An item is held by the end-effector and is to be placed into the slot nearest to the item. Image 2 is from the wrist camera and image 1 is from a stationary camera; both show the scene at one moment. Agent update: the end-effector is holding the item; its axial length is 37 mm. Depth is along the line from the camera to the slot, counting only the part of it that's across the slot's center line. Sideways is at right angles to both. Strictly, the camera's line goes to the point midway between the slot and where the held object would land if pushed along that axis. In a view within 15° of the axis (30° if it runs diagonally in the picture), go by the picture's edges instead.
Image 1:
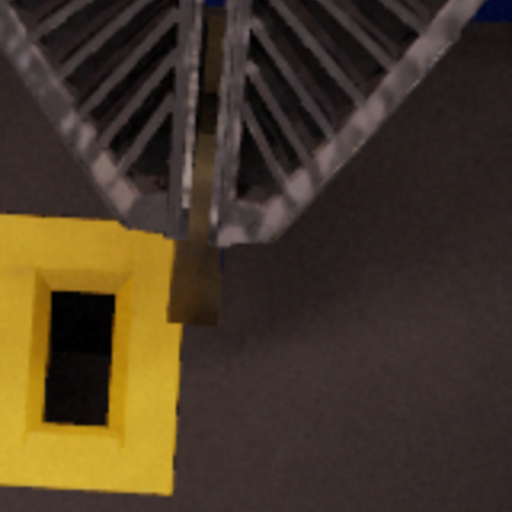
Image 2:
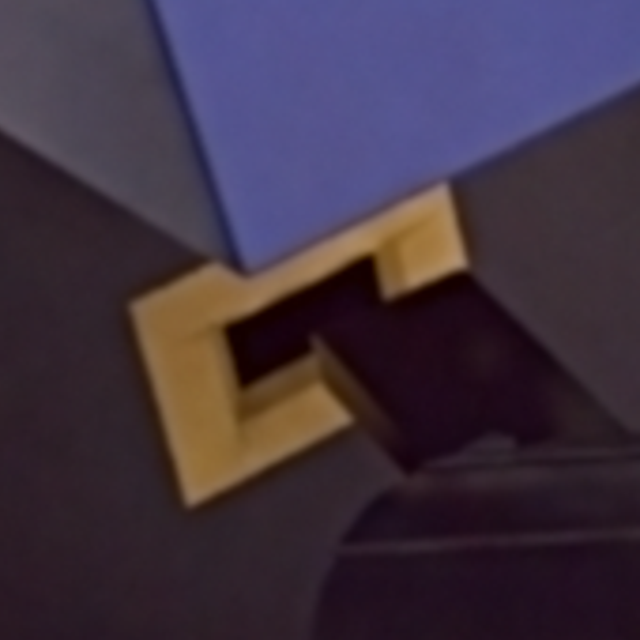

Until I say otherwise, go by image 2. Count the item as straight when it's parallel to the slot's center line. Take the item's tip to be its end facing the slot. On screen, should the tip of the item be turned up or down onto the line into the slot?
down

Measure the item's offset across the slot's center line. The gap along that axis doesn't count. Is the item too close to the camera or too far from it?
Too close

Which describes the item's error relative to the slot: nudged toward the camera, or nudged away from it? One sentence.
It's nudged toward the camera.

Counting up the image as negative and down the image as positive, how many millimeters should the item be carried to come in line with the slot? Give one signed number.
+3.7 mm

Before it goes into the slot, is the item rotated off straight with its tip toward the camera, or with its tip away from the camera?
It's rotated with its tip away from the camera.

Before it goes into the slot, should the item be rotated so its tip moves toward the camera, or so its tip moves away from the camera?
It should be rotated so its tip moves toward the camera.

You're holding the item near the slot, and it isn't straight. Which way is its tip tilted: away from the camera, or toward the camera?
away
